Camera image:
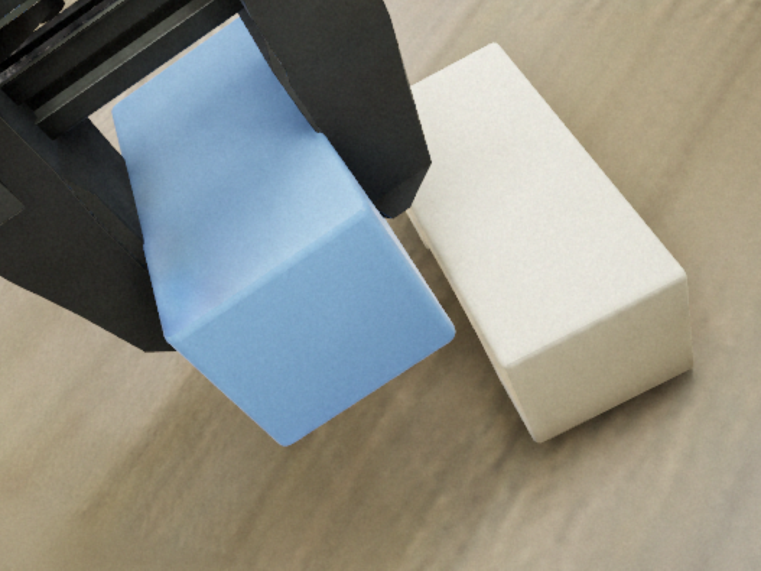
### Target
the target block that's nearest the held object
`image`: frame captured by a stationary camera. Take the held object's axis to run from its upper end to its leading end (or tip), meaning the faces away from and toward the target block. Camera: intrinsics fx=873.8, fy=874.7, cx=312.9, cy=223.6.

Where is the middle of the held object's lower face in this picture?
(307, 263)
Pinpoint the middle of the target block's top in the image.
(498, 180)
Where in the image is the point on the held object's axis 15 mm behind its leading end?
(259, 204)
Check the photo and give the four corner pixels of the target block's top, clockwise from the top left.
(356, 111), (496, 37), (690, 273), (500, 369)
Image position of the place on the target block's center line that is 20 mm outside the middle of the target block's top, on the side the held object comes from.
(471, 99)
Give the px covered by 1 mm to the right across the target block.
6.1
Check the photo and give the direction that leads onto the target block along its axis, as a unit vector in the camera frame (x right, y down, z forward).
[0.36, 0.57, 0.74]
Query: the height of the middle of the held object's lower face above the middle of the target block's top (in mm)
7 mm
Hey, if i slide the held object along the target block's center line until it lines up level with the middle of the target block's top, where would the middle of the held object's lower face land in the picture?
(322, 285)
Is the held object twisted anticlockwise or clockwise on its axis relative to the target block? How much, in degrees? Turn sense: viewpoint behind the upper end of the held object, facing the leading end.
Anticlockwise, 4°
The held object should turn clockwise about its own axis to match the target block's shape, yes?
Yes
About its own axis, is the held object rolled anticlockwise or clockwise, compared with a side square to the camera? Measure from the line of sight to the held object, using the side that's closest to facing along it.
Clockwise
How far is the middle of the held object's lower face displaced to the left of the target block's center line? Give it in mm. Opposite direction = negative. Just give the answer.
34
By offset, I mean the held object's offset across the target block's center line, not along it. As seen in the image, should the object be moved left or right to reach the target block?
Right
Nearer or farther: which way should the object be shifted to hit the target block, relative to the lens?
Farther
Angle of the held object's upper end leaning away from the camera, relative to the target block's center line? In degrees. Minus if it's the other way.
9
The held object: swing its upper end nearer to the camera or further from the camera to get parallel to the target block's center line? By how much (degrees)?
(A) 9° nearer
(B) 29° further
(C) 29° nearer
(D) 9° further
A
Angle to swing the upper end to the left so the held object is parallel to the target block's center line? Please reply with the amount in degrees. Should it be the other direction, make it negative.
-6
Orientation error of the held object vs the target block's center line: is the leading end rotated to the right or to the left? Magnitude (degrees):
Right, 6°
